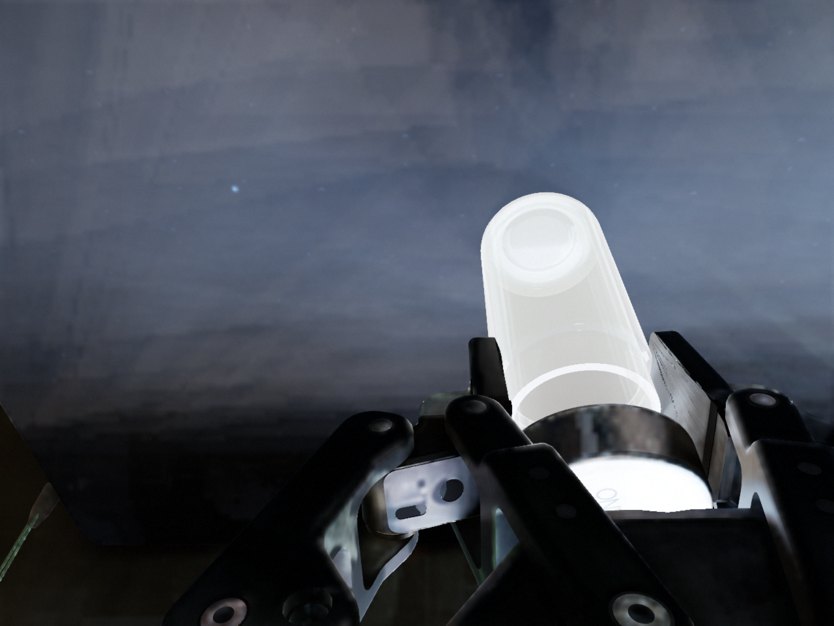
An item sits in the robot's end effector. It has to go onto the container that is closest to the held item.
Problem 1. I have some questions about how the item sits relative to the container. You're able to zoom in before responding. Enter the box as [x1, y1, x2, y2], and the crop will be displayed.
[400, 270, 680, 550]
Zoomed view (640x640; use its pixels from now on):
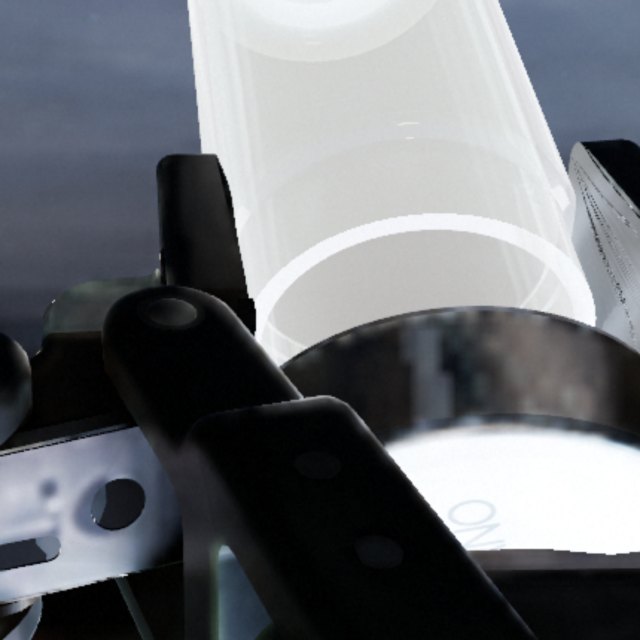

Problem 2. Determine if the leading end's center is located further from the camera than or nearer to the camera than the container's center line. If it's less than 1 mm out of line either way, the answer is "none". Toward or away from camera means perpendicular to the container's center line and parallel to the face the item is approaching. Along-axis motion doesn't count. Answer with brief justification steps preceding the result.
Leading end at (442,449), container at (415,344)
Gap along the axis ≈ 16.5 mm
Pushed straight on, it lands at (414,328)
Its miss has a component of 16.1 px nearer to the camera
Scale that way ≈ 6.32 px/mm
Offset = 16.1 / 6.32 = 2.5 mm
Answer: Nearer

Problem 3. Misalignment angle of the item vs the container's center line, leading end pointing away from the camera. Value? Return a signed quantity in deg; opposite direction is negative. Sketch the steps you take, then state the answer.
Leading end at (442,449)
10 mm back along its center line: (462,538)
If it were straight, that would be at (462,534)
The difference has a component of 4.2 px further from the camera
At about 6.47 px/mm, that's 4.2 / 6.47 = 0.6 mm
Its tail end leans asin(0.6 / 10) = 3° that way, so its leading end points nearer to the camera
Answer: -3

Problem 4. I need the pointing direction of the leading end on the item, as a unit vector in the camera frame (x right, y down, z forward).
[0.02, -0.65, 0.76]

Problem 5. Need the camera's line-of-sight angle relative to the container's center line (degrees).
48 degrees
